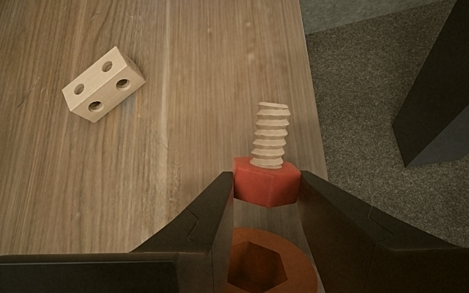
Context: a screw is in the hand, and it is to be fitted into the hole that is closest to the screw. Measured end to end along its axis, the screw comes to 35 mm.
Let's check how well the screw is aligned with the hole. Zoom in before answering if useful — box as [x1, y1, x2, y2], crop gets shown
[110, 3, 400, 293]
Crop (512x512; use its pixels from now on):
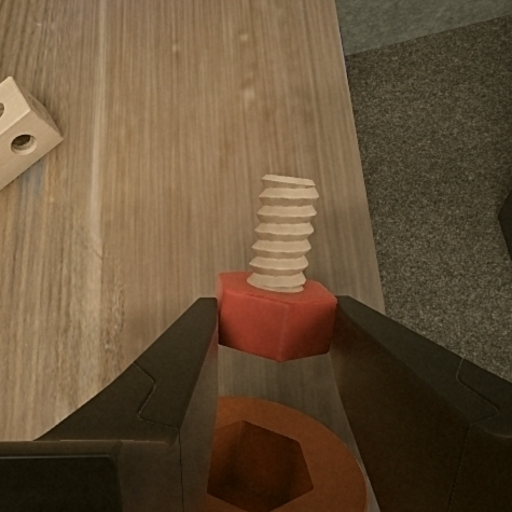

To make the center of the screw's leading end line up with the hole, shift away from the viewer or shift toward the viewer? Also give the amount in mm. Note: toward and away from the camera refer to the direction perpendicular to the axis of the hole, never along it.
2 mm away

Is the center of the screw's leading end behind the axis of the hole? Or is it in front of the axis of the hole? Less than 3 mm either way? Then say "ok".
ok

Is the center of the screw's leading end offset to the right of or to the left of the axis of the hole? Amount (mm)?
0 mm

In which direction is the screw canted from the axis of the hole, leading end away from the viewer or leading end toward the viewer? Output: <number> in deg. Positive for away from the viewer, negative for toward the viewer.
-6

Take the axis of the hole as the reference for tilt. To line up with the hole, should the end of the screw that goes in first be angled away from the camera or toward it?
away
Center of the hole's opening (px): [249, 462]
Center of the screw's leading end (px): [267, 337]
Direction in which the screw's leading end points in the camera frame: [-0.12, 0.97, 0.19]
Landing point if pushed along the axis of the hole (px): [248, 466]
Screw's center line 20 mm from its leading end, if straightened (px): [280, 251]
